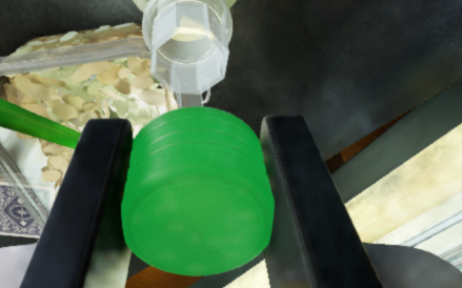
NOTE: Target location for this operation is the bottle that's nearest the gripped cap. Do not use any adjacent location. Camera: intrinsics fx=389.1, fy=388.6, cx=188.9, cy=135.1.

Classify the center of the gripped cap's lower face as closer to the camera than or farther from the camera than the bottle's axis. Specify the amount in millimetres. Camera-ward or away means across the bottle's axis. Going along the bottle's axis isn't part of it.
1.7 mm farther
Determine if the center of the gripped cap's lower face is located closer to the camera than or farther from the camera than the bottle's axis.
farther
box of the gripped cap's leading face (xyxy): [130, 102, 260, 206]
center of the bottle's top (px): (189, 63)
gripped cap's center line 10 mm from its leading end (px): (196, 195)
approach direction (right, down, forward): [-0.03, -0.68, 0.73]
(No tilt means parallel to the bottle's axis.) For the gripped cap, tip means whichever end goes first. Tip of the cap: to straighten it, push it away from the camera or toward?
Toward
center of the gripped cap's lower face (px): (195, 159)
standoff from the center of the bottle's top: 31.2 mm
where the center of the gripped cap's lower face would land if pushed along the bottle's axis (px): (190, 68)
